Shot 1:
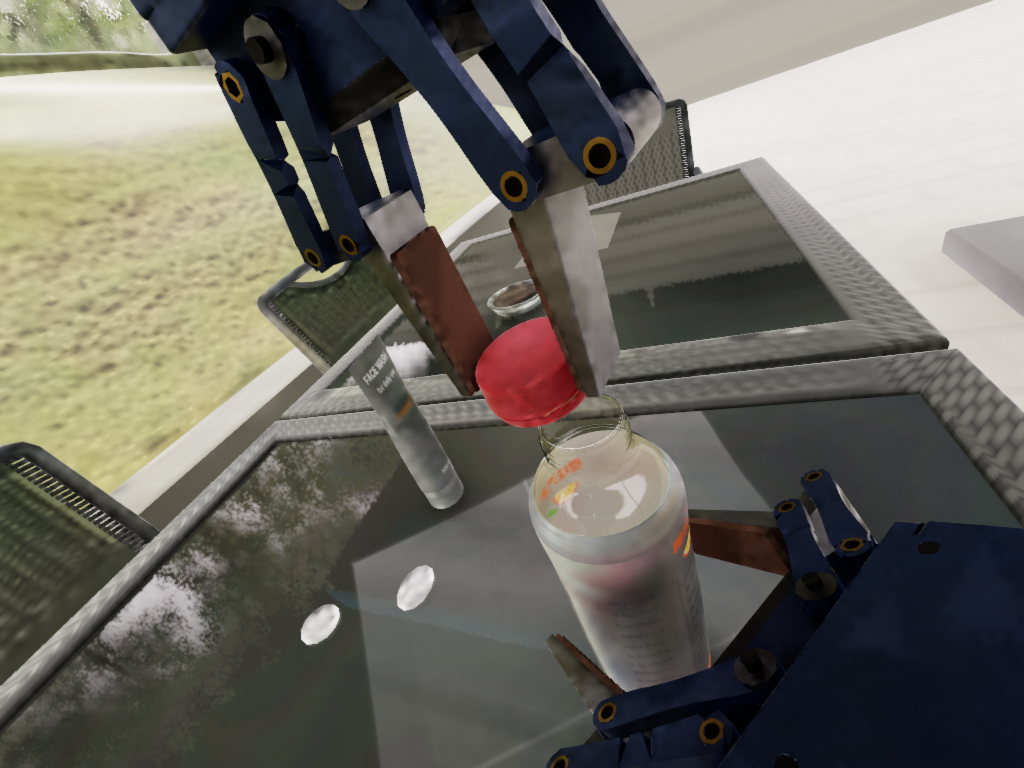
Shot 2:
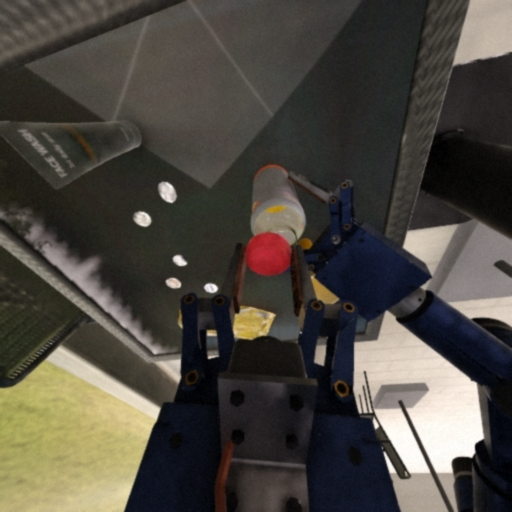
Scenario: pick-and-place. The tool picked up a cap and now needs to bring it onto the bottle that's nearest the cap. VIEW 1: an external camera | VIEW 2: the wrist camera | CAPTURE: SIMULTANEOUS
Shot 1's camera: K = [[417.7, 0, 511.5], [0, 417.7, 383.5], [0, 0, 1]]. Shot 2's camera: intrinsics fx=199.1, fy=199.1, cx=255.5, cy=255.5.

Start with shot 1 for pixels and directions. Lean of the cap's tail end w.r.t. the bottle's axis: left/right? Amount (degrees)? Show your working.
Leading end at (544, 388)
10 mm back along its center line: (533, 367)
If it were straight, that would be at (536, 364)
The difference has a component of 3.9 px left
At about 2.97 px/mm, that's 3.9 / 2.97 = 1.3 mm
Its tail end leans asin(1.3 / 10) = 7° that way, so its leading end points right
Final answer: Left, 7 deg

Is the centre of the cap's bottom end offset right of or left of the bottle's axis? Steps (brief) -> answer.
Leading end at (544, 388), bottle at (579, 419)
Gap along the axis ≈ 10.2 mm
Pushed straight on, it lands at (552, 410)
Its miss has a component of 22.9 px left
Scale that way ≈ 2.85 px/mm
Offset = 22.9 / 2.85 = 8.0 mm
Final answer: Left

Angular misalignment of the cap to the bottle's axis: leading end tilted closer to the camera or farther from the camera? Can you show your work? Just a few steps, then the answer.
Leading end at (544, 388)
10 mm back along its center line: (533, 367)
If it were straight, that would be at (536, 364)
The difference has a component of 1.5 px closer to the camera
At about 1.48 px/mm, that's 1.5 / 1.48 = 1.0 mm
Its tail end leans asin(1.0 / 10) = 6° that way, so its leading end points farther from the camera
Final answer: Farther

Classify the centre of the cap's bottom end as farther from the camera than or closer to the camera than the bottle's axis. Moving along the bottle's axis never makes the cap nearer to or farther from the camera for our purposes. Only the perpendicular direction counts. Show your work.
Shot 1: leading end at (544, 388), bottle at (579, 419)
Shot 2: leading end at (268, 247), bottle at (281, 244)
Let g be the gap along the axis, d the offset away from shot 1's camera, and s the offset to the right in shot 1
s ≈ -8.0 mm
In shot 1 it looks 14.0 mm out along the axis: 0.78 g + 0.62 d + 0.02 s = 14.0
In shot 2 it looks 1.0 mm out along the axis: 0.58 g - 0.75 d - 0.32 s = 1.0
Solving: g = 10.2 mm, d = 10.0 mm
Final answer: Farther
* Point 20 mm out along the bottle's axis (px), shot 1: (565, 372)
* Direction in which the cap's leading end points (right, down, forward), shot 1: [0.43, 0.69, 0.58]
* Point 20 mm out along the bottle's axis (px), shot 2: (283, 257)
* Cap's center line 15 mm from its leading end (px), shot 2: (268, 260)
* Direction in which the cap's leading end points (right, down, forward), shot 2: [0.06, -0.73, 0.68]
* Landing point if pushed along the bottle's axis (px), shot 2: (268, 241)

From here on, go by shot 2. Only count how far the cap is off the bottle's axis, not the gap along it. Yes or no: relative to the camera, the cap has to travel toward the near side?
No

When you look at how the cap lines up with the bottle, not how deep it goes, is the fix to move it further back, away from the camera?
Yes
